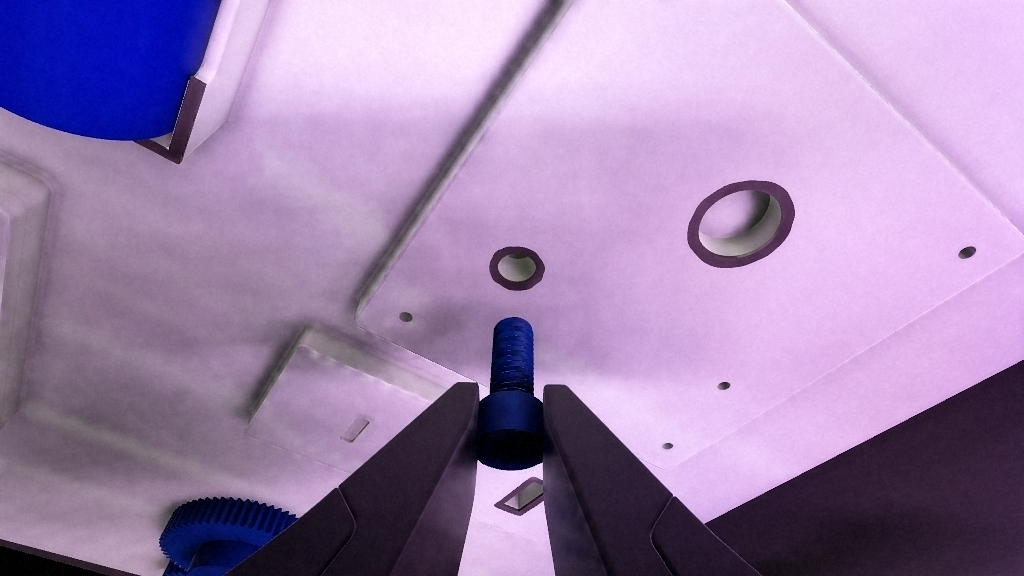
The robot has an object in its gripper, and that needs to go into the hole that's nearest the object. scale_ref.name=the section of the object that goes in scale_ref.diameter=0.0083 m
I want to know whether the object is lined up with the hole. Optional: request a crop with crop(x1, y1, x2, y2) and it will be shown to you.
crop(390, 210, 640, 460)
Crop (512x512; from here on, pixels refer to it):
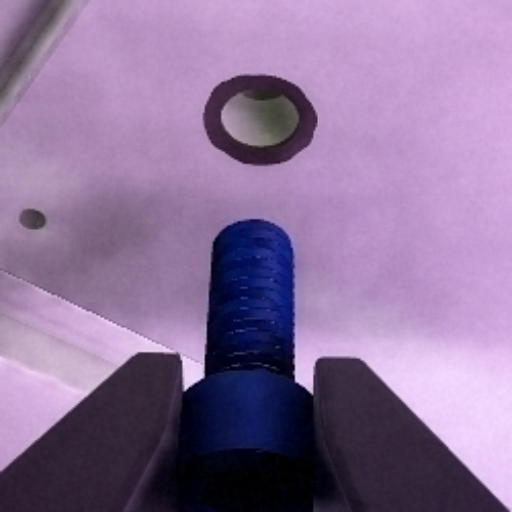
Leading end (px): (253,248)
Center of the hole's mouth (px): (259,120)
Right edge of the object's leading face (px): (294,250)
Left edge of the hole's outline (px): (220,119)
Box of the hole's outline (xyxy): [220, 88, 298, 151]
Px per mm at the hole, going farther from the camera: 7.1
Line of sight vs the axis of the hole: 37.4 deg
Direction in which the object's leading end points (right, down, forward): [0.02, -0.66, 0.75]
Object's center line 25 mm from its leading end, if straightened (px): (244,456)
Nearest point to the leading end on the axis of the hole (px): (255,229)
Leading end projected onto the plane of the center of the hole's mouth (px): (257,138)
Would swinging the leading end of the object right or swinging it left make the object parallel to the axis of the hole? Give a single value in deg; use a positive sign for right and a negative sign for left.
+0.5
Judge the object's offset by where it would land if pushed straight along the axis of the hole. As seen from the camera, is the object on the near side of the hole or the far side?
far
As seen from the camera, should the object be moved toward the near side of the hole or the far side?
near
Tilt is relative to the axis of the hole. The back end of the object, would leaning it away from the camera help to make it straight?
No
